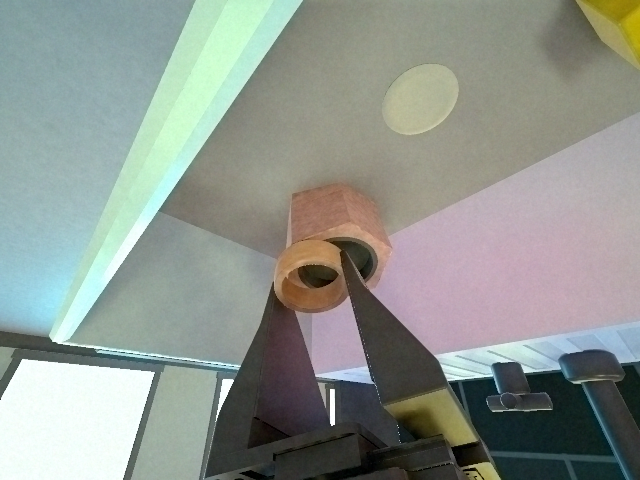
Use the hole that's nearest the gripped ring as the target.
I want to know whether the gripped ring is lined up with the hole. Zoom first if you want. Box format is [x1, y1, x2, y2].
[220, 170, 420, 370]
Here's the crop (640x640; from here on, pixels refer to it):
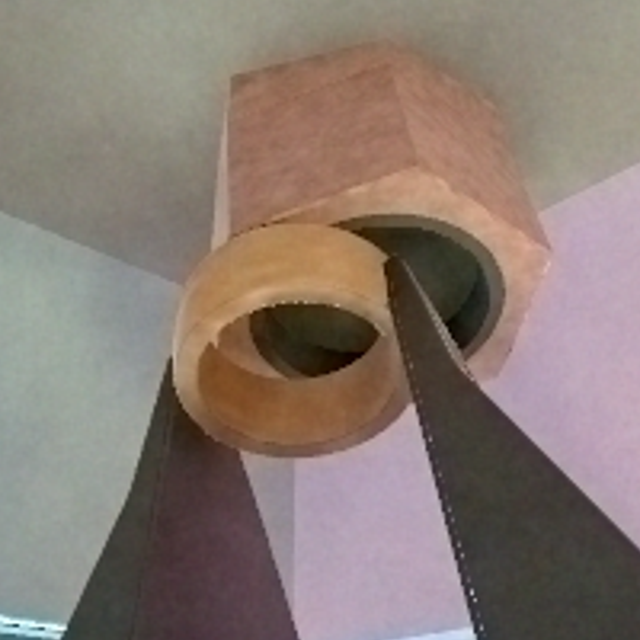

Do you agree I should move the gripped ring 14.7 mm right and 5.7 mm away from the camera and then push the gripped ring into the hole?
No. Tilt the gripped ring's back end 2 degrees right and 4 degrees away from the camera, pivoting on its leading end. Then make that move, and guide it straight in.
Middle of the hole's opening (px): (377, 313)
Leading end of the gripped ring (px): (295, 314)
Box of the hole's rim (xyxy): [263, 226, 490, 387]
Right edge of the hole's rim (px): (490, 296)
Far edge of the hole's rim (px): (385, 385)
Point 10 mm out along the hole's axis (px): (385, 354)
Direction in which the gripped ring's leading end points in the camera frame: [-0.05, -0.59, 0.81]
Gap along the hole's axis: 2.7 mm
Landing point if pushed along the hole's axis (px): (294, 303)
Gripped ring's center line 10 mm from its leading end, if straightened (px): (299, 356)
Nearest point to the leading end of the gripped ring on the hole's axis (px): (379, 324)
